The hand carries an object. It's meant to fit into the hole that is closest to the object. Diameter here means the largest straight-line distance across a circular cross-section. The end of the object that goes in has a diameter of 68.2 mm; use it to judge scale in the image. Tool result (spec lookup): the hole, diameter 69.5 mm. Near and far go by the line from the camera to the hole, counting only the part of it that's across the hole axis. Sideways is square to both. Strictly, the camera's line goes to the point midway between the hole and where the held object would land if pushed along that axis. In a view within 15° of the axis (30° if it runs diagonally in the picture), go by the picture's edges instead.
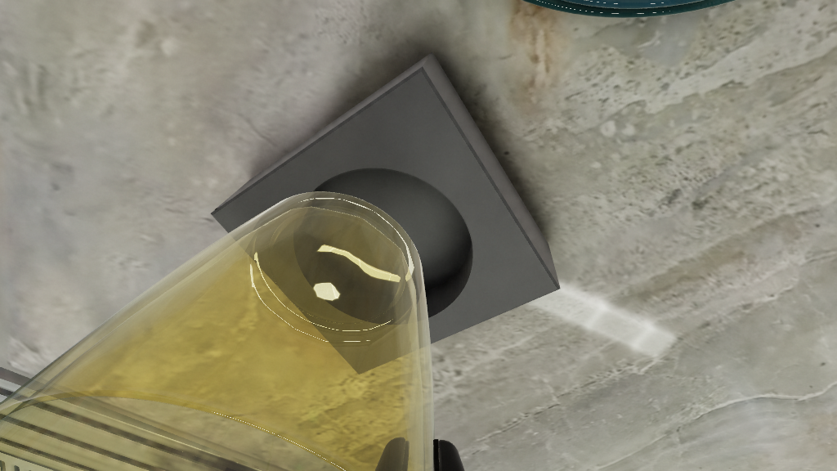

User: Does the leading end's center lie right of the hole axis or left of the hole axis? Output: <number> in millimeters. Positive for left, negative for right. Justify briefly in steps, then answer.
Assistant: Leading end at [336, 269], hole at [381, 253]
Gap along the axis ≈ 16.2 mm
Pushed straight in, it lands at [348, 246]
Its miss has a component of 33.8 px left
Scale that way ≈ 2.62 px/mm
Offset = 33.8 / 2.62 = 12.9 mm
Answer: +12.9
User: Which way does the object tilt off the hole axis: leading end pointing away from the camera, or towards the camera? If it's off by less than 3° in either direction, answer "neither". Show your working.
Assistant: If it were straight, the object would be seen about 37° from end-on
It's seen about 38° from end-on
Its back end leans 38 - 37 = 1° away from the camera, so its leading end points towards the camera
Answer: neither
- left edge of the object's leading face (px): [253, 235]
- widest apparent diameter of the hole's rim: 182 px
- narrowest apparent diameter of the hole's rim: 152 px
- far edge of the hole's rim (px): [353, 317]
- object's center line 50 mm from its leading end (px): [284, 378]
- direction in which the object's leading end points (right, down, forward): [0.11, -0.49, 0.86]
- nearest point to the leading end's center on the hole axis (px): [373, 277]
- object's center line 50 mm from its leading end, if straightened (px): [283, 376]
